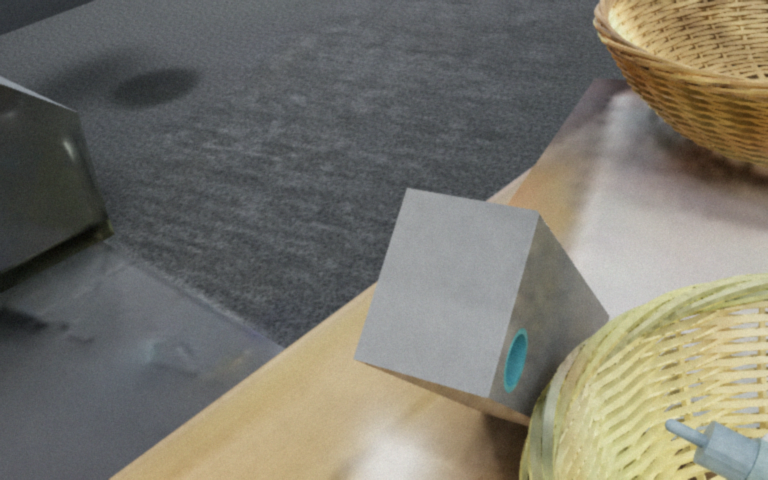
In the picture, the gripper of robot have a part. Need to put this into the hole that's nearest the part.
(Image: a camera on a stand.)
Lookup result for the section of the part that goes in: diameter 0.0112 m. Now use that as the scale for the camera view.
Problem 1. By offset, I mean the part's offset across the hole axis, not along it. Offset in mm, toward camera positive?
3.0 mm

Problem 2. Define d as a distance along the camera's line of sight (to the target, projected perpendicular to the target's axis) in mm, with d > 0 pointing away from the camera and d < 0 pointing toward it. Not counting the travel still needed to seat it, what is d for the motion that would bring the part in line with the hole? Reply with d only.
3.0

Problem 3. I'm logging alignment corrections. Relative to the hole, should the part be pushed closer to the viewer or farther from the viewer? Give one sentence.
It should be pushed farther from the viewer.

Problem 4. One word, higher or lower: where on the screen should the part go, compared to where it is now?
higher

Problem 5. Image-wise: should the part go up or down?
Up

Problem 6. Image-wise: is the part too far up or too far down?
Too far down

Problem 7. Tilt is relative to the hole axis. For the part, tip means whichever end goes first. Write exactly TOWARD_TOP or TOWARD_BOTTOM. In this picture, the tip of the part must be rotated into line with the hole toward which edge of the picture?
TOWARD_BOTTOM

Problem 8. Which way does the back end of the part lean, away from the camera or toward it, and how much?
Away from the camera, 14 degrees.
